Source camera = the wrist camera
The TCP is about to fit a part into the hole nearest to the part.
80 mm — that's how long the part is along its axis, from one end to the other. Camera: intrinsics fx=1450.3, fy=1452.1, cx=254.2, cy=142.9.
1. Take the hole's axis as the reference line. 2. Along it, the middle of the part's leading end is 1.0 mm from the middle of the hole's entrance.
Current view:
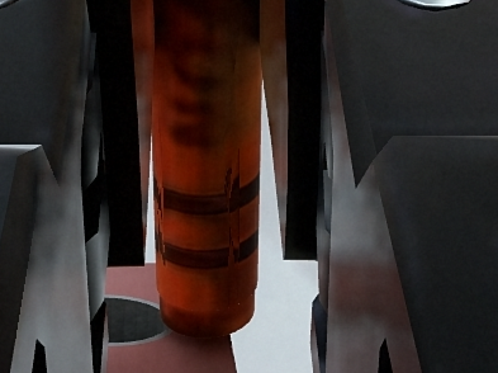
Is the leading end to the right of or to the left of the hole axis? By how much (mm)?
right, 10.0 mm
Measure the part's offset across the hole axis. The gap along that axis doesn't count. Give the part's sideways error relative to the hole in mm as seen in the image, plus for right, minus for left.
+10.0 mm
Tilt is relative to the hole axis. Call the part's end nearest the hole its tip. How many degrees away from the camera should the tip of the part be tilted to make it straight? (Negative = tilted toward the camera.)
-17°
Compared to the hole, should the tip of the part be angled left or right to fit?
Left.
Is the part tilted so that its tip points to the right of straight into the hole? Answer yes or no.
yes
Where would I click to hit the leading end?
(207, 314)
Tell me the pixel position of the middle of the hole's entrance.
(107, 319)
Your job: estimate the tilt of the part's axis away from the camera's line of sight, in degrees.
48°
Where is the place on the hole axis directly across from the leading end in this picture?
(107, 310)
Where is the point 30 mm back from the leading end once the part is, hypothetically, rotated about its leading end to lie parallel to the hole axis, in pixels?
(225, 24)
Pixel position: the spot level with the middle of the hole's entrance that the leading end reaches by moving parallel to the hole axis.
(206, 324)
